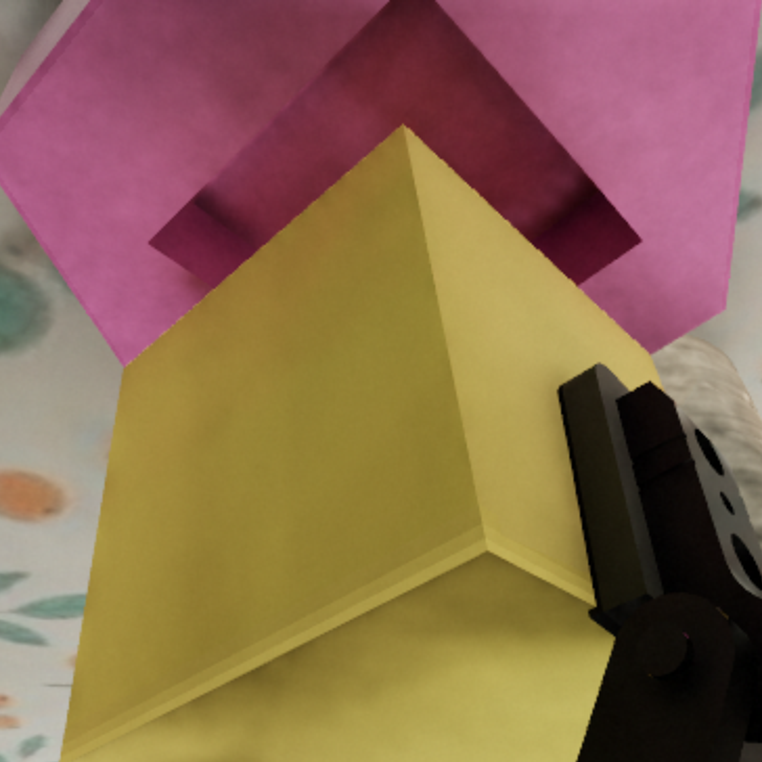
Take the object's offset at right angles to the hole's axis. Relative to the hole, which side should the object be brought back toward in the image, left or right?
Right
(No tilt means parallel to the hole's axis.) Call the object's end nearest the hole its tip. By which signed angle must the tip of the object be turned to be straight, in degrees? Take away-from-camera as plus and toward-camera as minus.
+3°
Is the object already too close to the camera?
No
